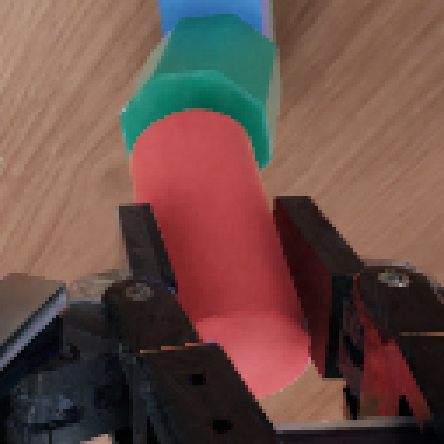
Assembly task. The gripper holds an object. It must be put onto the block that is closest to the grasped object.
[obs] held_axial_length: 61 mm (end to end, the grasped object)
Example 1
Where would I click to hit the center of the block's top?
(193,139)
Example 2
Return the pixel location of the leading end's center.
(190,156)
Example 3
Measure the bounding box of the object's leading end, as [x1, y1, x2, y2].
[130, 108, 250, 200]
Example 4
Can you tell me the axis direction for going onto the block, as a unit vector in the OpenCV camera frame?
[0.27, -0.52, 0.81]
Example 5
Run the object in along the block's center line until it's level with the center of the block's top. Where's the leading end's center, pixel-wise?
(195,139)
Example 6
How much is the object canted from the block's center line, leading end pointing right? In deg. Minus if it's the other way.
-18
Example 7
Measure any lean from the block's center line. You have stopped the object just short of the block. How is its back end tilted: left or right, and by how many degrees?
Right, 18°
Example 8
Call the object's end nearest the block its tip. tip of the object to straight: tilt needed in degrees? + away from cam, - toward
+7°
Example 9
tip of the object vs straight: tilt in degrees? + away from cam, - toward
-7°
